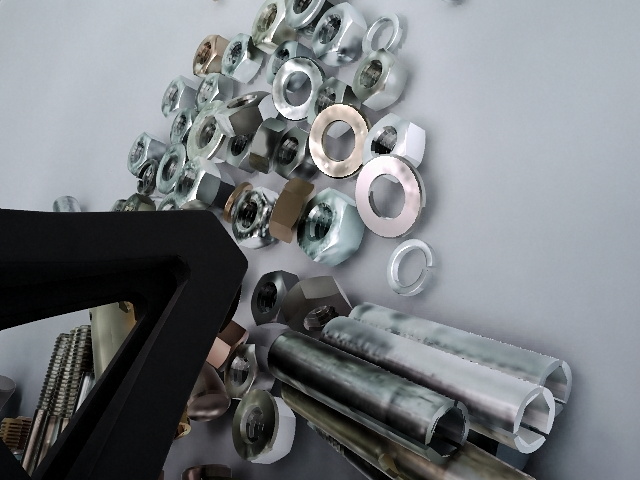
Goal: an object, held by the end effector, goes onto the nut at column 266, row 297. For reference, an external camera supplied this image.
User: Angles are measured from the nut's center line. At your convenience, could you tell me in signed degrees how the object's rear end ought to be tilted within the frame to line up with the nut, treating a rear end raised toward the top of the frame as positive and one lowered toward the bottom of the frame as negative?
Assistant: +4°

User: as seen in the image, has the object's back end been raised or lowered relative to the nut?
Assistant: it's been lowered.

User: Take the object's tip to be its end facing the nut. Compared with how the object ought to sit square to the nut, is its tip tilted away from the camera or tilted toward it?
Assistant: Toward it

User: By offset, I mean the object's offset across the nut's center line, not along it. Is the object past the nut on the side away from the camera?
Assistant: No

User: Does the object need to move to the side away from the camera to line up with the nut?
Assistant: Yes

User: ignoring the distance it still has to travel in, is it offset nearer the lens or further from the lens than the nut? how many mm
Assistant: nearer the lens, 7.3 mm

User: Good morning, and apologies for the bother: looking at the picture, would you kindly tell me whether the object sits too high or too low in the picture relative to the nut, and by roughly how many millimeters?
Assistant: Too low, by 2.0 mm
